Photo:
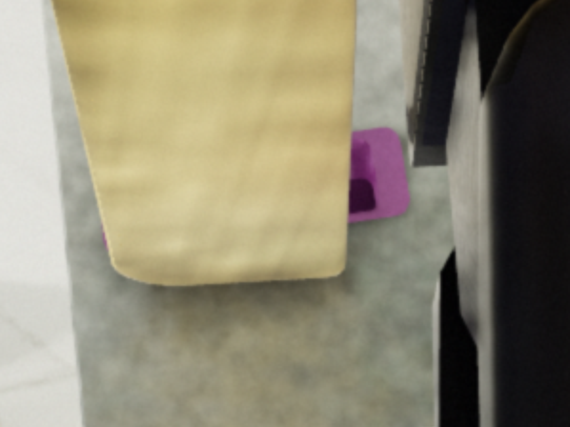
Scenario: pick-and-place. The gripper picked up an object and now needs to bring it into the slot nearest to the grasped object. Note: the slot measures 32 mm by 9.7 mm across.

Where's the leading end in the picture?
[226, 261]
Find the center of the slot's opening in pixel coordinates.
[252, 191]
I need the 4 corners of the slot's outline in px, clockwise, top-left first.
[125, 173], [369, 137], [381, 209], [133, 245]
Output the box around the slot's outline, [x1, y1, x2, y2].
[125, 137, 381, 245]
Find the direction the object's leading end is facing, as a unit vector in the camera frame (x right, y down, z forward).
[0.00, 0.33, 0.94]
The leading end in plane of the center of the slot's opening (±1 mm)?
yes
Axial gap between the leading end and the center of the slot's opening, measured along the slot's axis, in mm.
0.8 mm
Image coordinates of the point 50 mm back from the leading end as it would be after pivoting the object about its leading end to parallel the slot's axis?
[181, 137]
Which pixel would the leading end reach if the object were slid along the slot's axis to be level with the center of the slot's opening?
[227, 263]
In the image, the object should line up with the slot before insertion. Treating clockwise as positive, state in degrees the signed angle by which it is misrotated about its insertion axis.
+5°
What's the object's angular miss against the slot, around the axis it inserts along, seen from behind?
5 degrees clockwise
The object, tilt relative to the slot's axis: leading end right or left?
left
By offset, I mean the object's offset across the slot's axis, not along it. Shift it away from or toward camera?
Away
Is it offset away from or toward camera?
Toward
